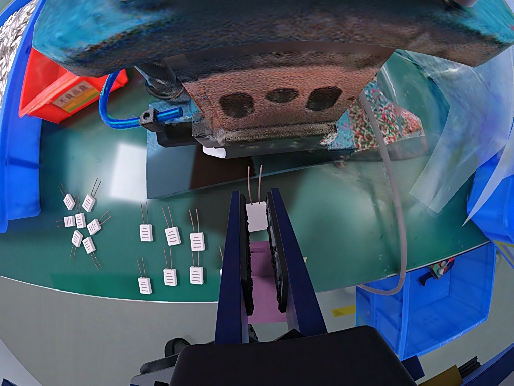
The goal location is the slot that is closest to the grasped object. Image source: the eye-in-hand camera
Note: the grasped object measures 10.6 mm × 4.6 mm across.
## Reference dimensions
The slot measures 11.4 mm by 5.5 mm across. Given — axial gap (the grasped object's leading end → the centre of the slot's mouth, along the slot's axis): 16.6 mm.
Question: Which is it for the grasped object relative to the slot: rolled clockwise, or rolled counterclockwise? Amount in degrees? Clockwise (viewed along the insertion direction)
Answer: counterclockwise, 13°
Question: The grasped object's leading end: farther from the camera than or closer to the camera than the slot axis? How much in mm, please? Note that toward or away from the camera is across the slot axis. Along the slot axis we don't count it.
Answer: closer, 5 mm
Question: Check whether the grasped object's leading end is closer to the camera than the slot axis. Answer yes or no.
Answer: yes
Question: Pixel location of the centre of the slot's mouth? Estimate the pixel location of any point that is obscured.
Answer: (256, 250)
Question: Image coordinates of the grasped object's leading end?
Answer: (257, 228)
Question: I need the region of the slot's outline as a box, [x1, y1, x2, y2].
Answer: [246, 247, 266, 253]
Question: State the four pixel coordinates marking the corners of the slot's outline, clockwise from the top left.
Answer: (247, 248), (266, 247), (266, 252), (246, 253)
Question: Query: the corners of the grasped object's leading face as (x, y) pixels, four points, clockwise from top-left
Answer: (247, 228), (266, 225), (268, 229), (248, 232)
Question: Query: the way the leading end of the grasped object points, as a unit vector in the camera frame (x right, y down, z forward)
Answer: [0.07, 0.93, 0.35]
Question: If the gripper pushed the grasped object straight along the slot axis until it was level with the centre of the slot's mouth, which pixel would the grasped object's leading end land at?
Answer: (260, 254)
